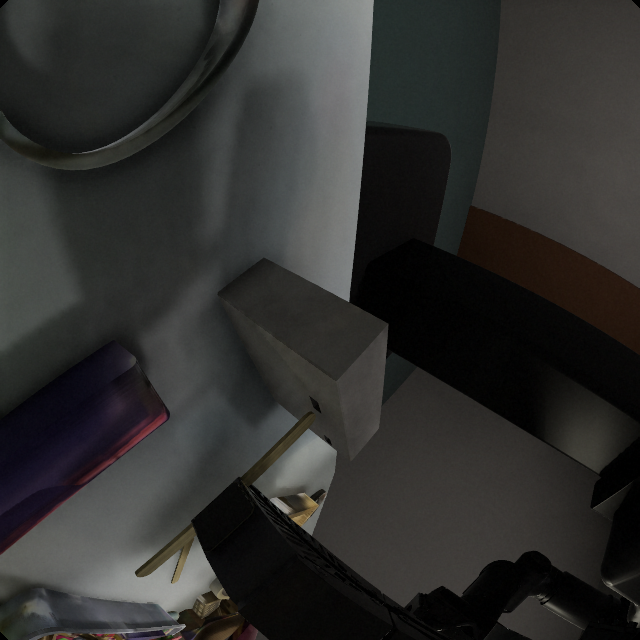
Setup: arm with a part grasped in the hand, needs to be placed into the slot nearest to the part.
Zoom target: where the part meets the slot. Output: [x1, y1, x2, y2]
[260, 380, 360, 480]
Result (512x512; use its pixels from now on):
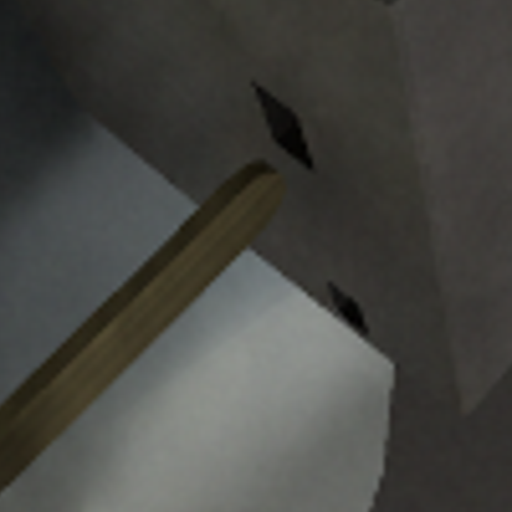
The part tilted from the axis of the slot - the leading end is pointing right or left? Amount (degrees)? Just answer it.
0 degrees
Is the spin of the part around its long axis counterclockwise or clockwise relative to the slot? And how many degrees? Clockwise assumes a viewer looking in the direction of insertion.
counterclockwise, 1 degree
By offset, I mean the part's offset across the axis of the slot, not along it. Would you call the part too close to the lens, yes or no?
Yes
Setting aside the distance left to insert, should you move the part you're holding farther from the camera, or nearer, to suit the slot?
Farther
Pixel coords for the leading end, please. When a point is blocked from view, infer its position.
(277, 173)
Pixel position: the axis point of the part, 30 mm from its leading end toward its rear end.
(21, 430)
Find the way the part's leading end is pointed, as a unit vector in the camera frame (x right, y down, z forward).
[0.67, -0.62, 0.41]
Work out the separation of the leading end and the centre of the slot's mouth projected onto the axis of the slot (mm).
4.4 mm
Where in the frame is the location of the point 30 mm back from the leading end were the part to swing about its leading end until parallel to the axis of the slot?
(23, 432)
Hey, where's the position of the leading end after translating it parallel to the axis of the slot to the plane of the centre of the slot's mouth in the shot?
(312, 135)
